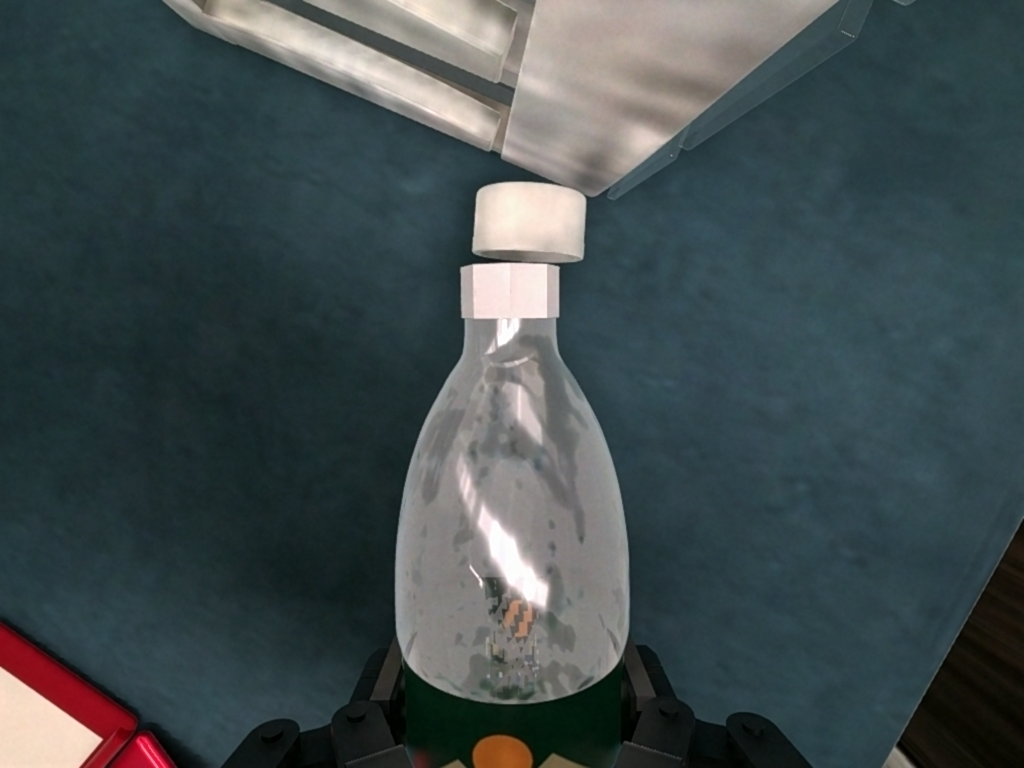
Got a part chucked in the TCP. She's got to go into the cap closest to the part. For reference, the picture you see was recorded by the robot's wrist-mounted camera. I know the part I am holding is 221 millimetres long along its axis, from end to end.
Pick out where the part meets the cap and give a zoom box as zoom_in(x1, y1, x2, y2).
zoom_in(310, 170, 700, 560)
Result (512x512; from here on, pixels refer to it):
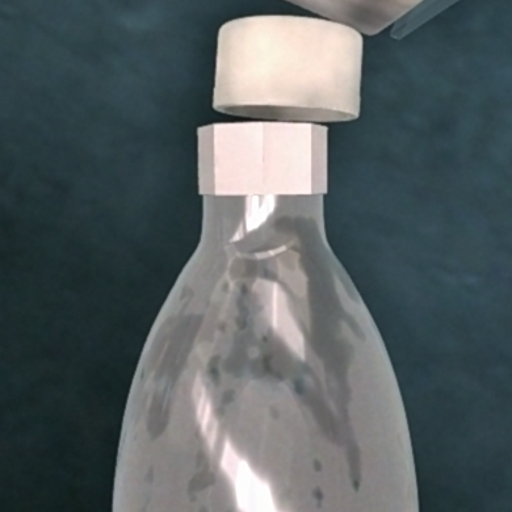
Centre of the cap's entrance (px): (285, 113)
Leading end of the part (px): (262, 127)
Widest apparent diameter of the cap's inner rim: 127 px
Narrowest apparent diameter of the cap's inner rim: 14 px
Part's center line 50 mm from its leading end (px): (264, 362)
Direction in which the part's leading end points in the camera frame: [-0.01, -0.99, -0.14]
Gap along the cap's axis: 4.2 mm
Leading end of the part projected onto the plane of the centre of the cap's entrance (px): (263, 106)
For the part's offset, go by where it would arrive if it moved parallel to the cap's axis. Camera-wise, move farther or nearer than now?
Farther
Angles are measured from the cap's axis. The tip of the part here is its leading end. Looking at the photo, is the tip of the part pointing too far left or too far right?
It's pointing too far left.
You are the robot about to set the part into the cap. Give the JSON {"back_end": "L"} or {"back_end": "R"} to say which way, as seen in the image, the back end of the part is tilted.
{"back_end": "R"}
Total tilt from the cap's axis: 4 deg
